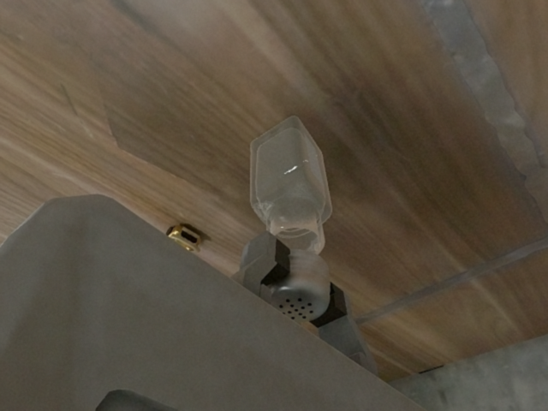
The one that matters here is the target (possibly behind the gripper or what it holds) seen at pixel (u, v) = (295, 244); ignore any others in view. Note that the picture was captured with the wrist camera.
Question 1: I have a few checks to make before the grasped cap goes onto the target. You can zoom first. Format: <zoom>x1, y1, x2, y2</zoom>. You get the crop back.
<zoom>210, 170, 370, 330</zoom>
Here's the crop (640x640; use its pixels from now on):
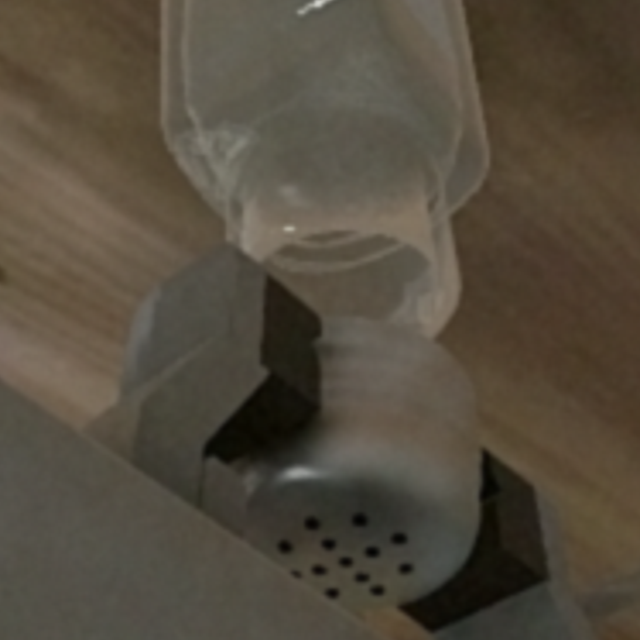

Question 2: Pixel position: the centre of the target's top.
(343, 298)

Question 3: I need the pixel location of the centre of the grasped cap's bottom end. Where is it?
(347, 409)

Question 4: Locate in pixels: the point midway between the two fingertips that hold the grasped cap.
(354, 391)

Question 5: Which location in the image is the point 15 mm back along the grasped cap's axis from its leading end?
(346, 507)

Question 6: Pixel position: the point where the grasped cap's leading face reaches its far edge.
(354, 491)

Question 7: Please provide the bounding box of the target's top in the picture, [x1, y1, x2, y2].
[226, 215, 460, 371]

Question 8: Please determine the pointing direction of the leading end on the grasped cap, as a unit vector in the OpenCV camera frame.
[0.07, -0.60, 0.80]

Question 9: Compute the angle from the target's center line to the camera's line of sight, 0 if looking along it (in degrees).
49

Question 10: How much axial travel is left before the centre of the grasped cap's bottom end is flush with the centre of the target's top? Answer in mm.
9.1 mm

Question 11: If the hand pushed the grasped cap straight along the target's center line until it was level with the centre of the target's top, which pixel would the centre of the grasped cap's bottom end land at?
(342, 352)

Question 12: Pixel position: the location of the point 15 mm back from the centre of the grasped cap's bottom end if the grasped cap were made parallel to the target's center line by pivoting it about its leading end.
(356, 514)

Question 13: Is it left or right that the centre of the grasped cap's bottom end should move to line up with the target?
Right

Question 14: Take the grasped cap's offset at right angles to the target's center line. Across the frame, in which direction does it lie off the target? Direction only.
left

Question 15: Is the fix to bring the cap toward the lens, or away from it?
Toward the lens, 11.0 mm.

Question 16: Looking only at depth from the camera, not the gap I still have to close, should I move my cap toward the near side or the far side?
Toward the near side.

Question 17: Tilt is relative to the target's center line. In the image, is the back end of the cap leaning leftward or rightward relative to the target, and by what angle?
Leftward, 4°

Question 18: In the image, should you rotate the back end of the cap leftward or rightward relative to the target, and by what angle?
Rightward, 4°

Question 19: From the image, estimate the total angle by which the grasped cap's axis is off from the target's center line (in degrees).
7
